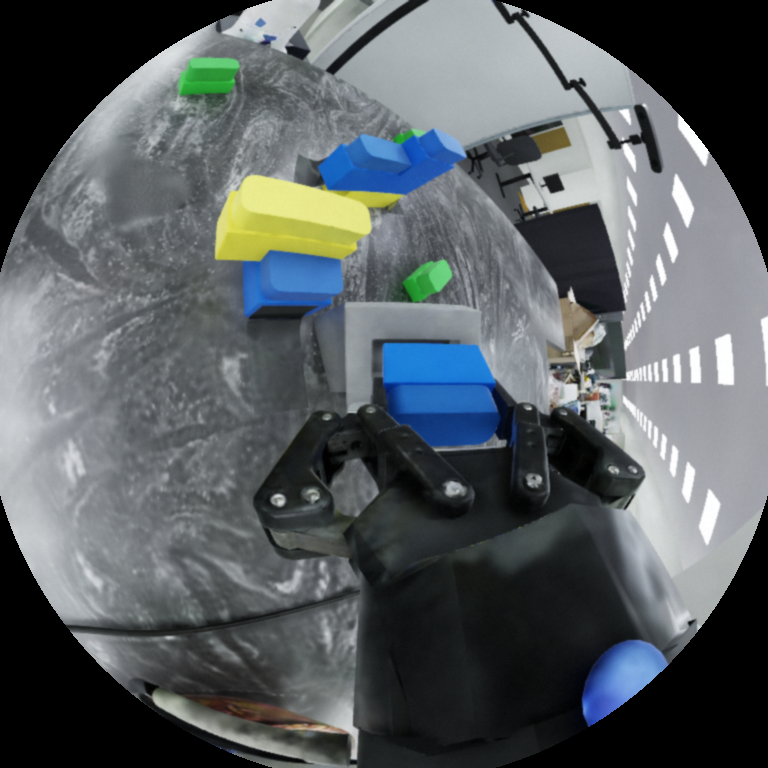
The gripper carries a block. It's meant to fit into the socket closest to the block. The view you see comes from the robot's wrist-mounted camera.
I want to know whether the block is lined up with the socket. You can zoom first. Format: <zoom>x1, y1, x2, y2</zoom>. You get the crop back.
<zoom>320, 290, 530, 500</zoom>
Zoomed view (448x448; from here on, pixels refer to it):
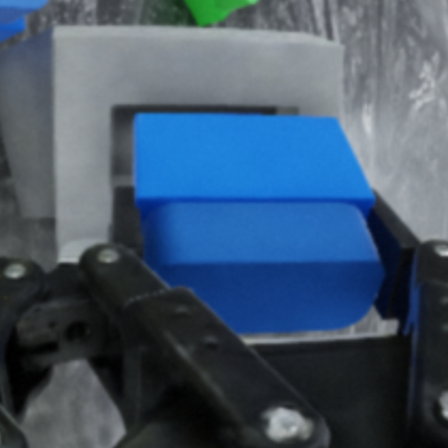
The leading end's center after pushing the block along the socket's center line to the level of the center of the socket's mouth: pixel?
(223, 143)
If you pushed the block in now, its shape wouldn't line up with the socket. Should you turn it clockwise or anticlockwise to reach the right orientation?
Turn it clockwise.
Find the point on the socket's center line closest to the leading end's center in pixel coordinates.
(214, 164)
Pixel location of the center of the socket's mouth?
(205, 152)
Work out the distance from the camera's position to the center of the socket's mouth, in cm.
19.8 cm
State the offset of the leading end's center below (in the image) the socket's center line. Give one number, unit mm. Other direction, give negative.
-2.9
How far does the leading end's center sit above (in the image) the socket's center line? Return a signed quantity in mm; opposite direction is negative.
2.9
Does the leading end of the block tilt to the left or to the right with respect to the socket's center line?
Right
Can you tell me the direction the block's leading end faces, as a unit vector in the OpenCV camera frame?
[-0.01, -0.66, 0.75]
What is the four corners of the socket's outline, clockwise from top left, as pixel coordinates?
(110, 104), (300, 106), (289, 195), (109, 198)
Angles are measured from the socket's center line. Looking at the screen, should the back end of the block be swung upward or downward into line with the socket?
upward
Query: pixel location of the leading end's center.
(234, 155)
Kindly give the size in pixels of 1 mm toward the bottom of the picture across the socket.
2.8
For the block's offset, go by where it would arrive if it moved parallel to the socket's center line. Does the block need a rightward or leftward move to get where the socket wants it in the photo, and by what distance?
Leftward, 6.1 mm
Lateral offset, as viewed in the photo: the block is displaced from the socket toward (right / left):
Right
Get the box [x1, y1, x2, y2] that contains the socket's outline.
[109, 104, 300, 198]
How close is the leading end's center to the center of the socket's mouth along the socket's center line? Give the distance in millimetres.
13.0 mm
